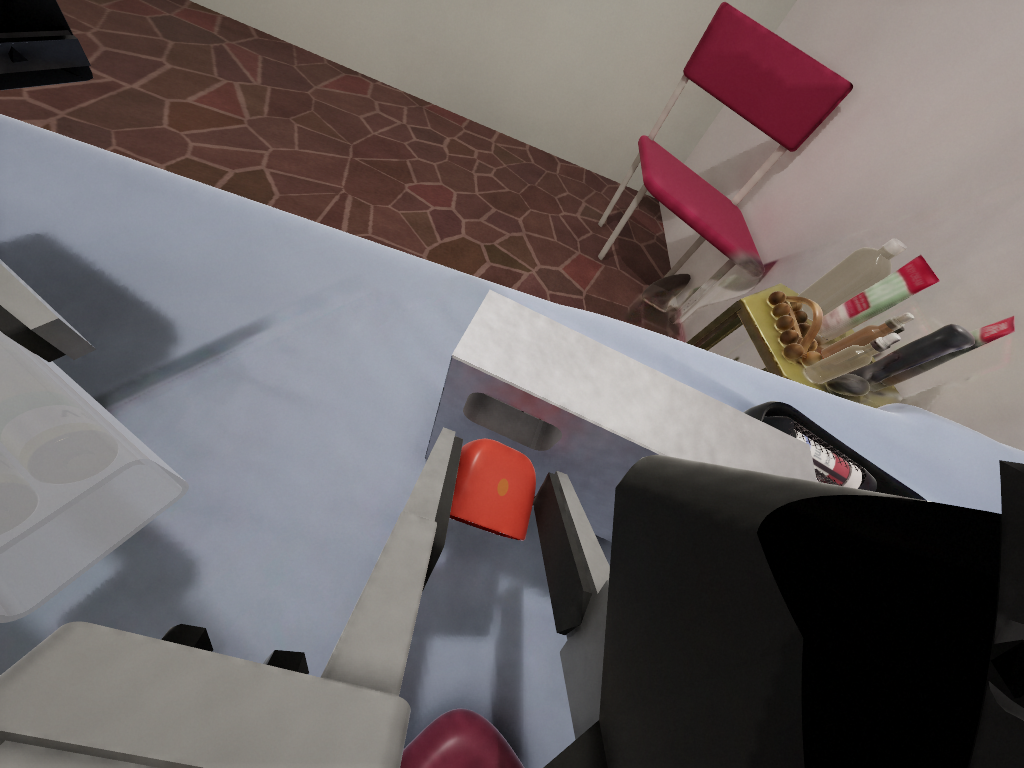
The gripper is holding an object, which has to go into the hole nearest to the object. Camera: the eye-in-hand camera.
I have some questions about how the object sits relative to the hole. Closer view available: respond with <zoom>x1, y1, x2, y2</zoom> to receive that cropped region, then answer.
<zoom>390, 330, 640, 580</zoom>
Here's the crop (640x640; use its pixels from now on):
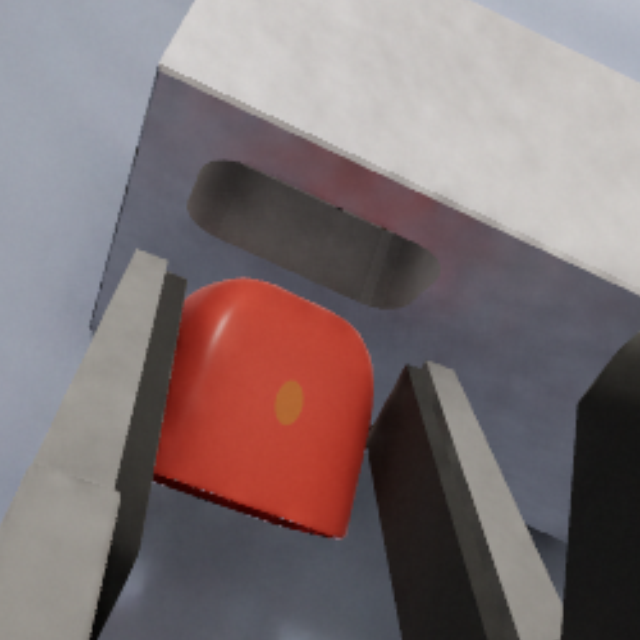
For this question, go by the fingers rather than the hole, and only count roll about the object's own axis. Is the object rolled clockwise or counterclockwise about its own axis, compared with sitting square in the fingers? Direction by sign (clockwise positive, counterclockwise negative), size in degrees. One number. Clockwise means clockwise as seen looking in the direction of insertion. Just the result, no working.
14
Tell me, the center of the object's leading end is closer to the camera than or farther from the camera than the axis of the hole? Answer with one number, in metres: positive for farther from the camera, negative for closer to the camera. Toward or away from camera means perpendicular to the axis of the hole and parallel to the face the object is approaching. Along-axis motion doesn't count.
0.004
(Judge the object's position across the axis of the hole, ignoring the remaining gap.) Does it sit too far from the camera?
Yes.
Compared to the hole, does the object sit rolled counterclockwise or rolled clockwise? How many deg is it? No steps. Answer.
Clockwise, 18 degrees
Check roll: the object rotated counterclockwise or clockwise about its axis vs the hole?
Clockwise
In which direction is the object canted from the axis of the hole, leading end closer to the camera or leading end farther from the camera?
Closer
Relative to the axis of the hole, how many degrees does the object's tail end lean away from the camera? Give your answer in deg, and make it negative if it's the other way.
9
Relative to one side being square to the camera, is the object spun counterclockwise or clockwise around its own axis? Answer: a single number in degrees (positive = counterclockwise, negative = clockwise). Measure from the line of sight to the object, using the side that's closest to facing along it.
-27
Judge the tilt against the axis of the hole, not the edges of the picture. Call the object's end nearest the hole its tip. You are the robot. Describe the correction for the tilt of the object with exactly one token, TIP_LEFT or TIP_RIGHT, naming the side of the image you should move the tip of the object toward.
TIP_RIGHT
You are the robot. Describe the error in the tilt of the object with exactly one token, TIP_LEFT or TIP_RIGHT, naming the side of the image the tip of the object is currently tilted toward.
TIP_LEFT
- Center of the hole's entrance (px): (309,240)
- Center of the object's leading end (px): (287,300)
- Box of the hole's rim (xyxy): [179, 147, 456, 318]
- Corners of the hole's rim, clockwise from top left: (209,147), (456,261), (393,318), (179,220)
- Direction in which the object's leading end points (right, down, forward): [0.27, -0.85, 0.44]
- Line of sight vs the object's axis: 74 degrees
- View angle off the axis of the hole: 61 degrees
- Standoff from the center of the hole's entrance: 0.007 m
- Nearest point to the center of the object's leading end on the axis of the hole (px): (291,286)
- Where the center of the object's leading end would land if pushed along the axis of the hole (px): (305,255)
